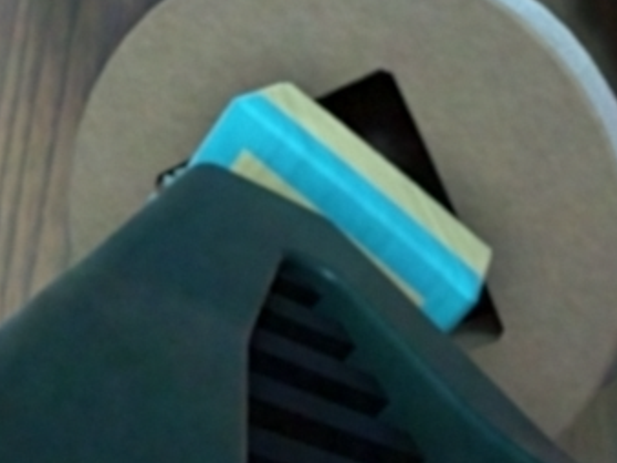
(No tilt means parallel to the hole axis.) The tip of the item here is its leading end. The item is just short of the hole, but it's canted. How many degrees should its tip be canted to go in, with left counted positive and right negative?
-2°
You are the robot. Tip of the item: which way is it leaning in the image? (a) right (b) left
b
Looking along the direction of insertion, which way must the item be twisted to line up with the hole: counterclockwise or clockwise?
clockwise
